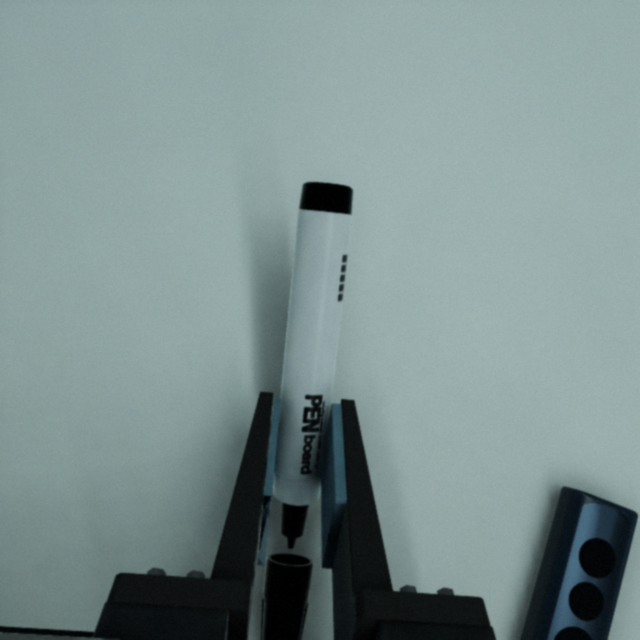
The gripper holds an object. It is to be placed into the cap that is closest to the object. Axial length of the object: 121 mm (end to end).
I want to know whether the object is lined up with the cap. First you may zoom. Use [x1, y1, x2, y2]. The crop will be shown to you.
[220, 480, 360, 620]
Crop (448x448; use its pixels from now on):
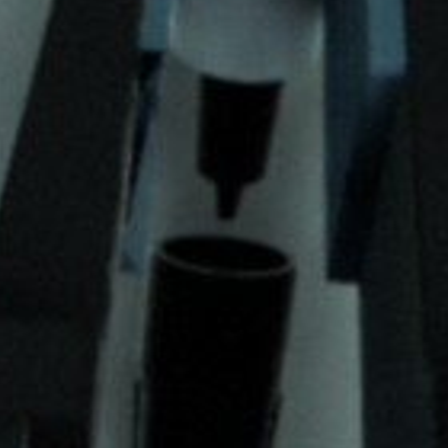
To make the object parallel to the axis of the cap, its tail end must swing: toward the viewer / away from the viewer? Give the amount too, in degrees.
away, 20.3°
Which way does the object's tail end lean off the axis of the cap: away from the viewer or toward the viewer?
toward
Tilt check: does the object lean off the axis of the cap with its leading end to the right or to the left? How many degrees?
right, 0.7°
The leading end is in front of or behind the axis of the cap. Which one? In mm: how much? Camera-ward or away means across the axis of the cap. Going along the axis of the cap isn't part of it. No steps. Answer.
0.0 mm
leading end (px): [226, 215]
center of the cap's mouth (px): [224, 253]
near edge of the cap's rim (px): [222, 271]
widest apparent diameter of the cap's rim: 126 px
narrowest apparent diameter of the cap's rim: 34 px
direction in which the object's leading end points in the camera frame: [-0.10, 0.98, 0.18]
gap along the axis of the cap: 3.9 mm
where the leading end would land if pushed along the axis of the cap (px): [221, 253]
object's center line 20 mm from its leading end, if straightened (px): [248, 21]
